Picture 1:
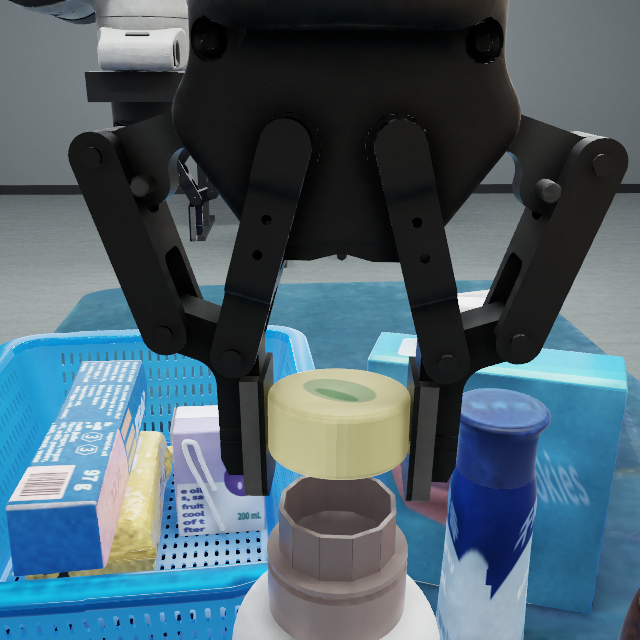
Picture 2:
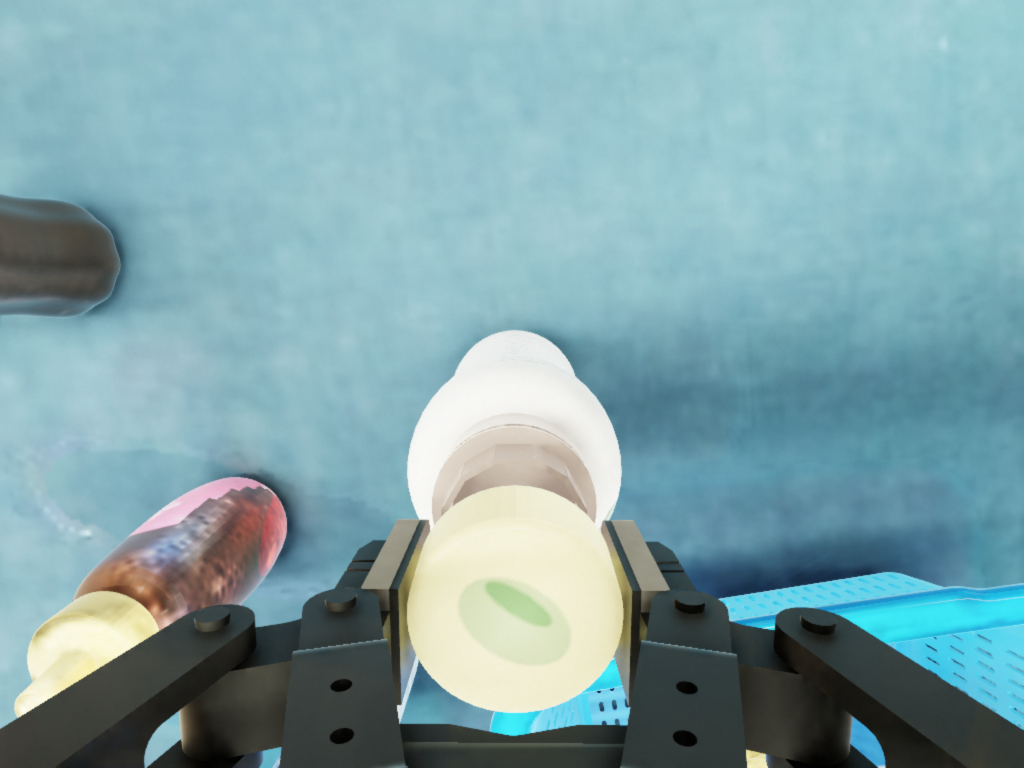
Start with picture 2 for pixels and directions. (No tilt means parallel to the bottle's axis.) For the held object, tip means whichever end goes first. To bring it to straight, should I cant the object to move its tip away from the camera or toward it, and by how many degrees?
Tip away from the camera, 5.1°

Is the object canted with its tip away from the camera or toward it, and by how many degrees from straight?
Tip toward the camera, 5.1°

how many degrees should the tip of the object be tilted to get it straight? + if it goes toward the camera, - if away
-5.1°

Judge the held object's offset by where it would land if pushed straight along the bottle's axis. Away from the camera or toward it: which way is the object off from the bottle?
away

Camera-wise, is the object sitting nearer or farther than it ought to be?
farther

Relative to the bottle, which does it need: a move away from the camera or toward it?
toward
